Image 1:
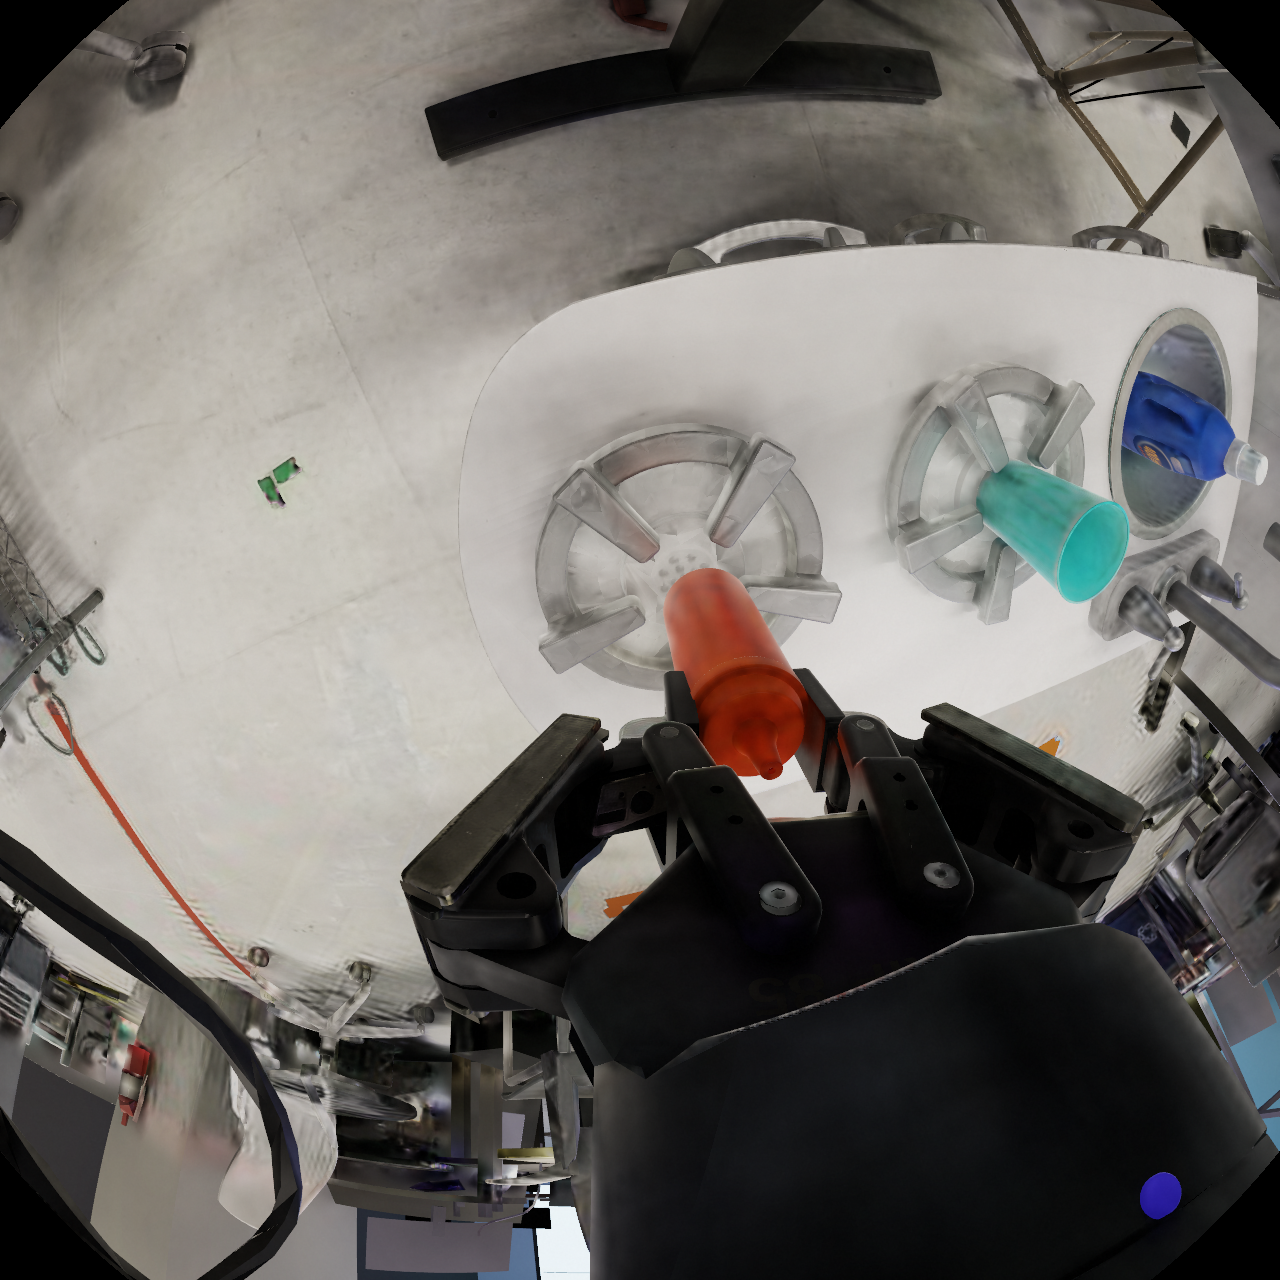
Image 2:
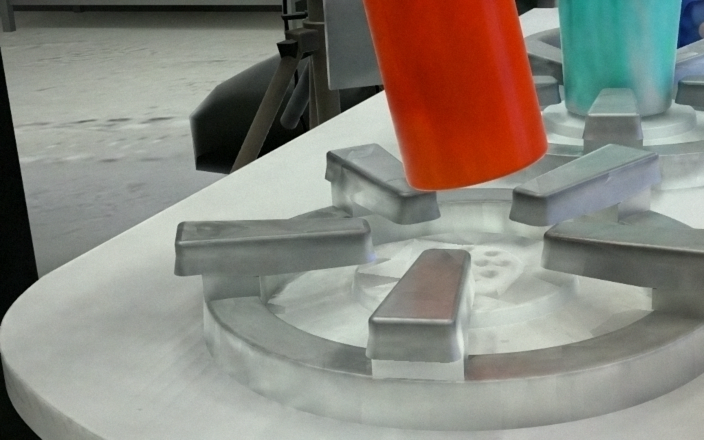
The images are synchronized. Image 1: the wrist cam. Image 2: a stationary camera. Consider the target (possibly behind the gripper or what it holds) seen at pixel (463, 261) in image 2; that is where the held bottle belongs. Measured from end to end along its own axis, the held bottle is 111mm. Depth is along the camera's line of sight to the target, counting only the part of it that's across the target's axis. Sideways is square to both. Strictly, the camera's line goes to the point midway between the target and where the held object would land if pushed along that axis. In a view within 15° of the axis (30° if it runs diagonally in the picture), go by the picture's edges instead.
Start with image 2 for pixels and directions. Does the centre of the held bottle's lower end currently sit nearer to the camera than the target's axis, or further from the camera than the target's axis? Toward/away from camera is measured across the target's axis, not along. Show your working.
Image 2: leading end at [478, 167], target at [463, 261]
Image 1: leading end at [706, 609], target at [686, 577]
Let g be the gap along the axis, d the offset away from image 2's camera, and s the offset to the right in image 2
s ≈ 4.4 mm
In image 2 it looks 23.0 mm out along the axis: 0.94 g + 0.35 d = 23.0
In image 1 it looks 3.0 mm across the axis (right is positive): 0.97 d + 0.23 s = 3.0
Solving: g = 23.7 mm, d = 2.0 mm
Answer: Further
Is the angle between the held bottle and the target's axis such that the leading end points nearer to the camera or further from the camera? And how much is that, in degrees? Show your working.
If it were straight, the held bottle would be seen about 74° from end-on
It's seen about 77° from end-on
Its back end leans 77 - 74 = 3° further from the camera, so its leading end points nearer to the camera
Answer: Nearer, 3°
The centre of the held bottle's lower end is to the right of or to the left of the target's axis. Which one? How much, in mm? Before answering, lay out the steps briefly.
Leading end at [478, 167], target at [463, 261]
Gap along the axis ≈ 23.7 mm
Pushed straight on, it lands at [480, 257]
Its miss has a component of 17.6 px to the right
Scale that way ≈ 3.98 px/mm
Offset = 17.6 / 3.98 = 4.4 mm
Answer: Right, 4.4 mm
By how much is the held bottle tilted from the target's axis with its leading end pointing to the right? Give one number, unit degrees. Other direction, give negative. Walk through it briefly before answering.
Leading end at [478, 167]
30 mm back along its center line: [448, 50]
If it were straight, that would be at [475, 47]
The difference has a component of 27.3 px to the left
At about 4.18 px/mm, that's 27.3 / 4.18 = 6.5 mm
Its back end leans asin(6.5 / 30) = 13° that way, so its leading end points to the right
Answer: 13
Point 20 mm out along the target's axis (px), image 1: [695, 599]
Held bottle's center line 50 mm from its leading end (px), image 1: [727, 659]
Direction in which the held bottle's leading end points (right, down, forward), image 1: [-0.03, -0.38, 0.93]
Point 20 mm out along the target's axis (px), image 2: [460, 185]
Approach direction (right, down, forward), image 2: [0.06, 0.95, 0.31]
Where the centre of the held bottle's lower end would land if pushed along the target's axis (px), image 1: [695, 581]
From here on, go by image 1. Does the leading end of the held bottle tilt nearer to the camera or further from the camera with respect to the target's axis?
Further
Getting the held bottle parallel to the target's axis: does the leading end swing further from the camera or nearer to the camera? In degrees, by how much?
Nearer, 13°
